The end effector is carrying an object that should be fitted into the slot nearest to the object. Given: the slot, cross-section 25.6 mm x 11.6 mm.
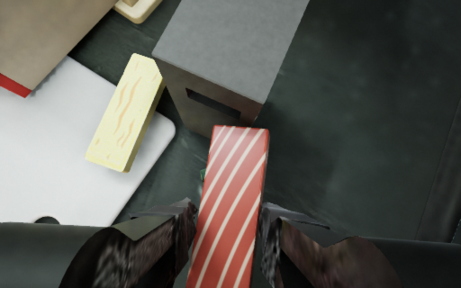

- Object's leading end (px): (242, 129)
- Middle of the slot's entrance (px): (213, 104)
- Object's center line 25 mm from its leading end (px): (234, 184)
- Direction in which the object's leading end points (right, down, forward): [0.15, -0.96, 0.22]
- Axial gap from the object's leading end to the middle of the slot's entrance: 3.5 mm
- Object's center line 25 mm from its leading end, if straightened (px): (220, 180)
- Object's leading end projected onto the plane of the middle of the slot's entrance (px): (245, 123)

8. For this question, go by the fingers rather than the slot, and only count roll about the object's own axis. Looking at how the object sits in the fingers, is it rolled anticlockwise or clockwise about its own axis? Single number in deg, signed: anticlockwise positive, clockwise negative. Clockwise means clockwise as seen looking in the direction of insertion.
14

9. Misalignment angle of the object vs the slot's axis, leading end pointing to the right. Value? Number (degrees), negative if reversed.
-15

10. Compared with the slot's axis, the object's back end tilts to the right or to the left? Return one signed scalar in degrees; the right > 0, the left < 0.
15

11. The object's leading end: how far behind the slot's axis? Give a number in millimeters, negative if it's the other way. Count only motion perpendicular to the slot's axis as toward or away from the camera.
4.8

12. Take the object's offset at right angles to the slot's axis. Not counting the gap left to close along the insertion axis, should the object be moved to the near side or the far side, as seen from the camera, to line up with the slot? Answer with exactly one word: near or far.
near

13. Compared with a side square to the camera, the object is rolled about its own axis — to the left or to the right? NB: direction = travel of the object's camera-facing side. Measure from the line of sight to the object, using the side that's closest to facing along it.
Left

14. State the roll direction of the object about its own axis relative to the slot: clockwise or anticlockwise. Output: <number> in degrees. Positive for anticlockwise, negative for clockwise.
16

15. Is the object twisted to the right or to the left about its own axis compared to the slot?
Left
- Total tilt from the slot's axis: 15 degrees
